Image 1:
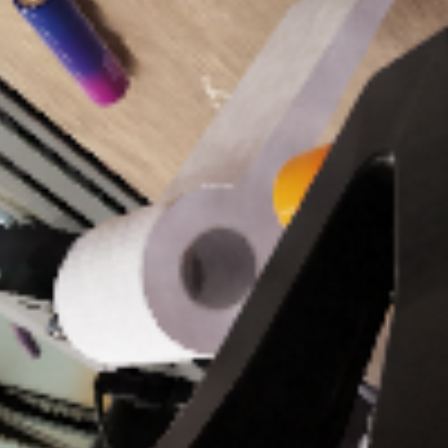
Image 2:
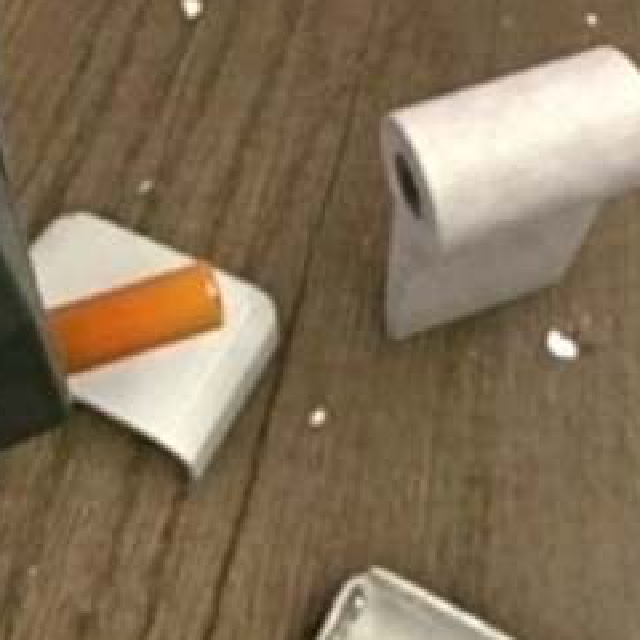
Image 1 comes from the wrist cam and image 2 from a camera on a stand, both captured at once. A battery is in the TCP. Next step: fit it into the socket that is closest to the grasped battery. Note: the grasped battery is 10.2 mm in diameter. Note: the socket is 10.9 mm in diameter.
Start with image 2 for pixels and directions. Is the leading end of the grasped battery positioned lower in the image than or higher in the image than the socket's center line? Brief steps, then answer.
Leading end at (218, 292), socket at (407, 185)
Gap along the axis ≈ 32.4 mm
Pushed straight in, it lands at (420, 223)
Its miss has a component of 39.9 px toward the bottom of the picture
Scale that way ≈ 6.59 px/mm
Offset = 39.9 / 6.59 = 6.1 mm
So: Lower

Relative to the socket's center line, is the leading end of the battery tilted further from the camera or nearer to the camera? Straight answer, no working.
Nearer

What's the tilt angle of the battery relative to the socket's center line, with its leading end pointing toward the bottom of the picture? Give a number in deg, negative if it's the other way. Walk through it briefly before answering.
Leading end at (218, 292)
20 mm back along its center line: (85, 334)
If it were straight, that would be at (84, 337)
The difference has a component of 2.1 px toward the top of the picture
At about 7.07 px/mm, that's 2.1 / 7.07 = 0.3 mm
Its tail end leans asin(0.3 / 20) = 1° that way, so its leading end points toward the bottom of the picture
So: +1
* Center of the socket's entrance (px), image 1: (219, 268)
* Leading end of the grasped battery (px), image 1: (307, 197)
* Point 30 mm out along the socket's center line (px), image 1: (321, 245)
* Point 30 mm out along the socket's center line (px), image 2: (222, 247)
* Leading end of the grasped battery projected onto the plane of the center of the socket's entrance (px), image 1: (199, 229)

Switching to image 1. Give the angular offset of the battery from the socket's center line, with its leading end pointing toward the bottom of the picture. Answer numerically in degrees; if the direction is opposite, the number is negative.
+1

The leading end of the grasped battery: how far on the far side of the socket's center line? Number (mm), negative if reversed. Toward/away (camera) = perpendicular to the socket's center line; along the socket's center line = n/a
-1.9

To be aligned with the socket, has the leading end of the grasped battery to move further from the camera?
Yes
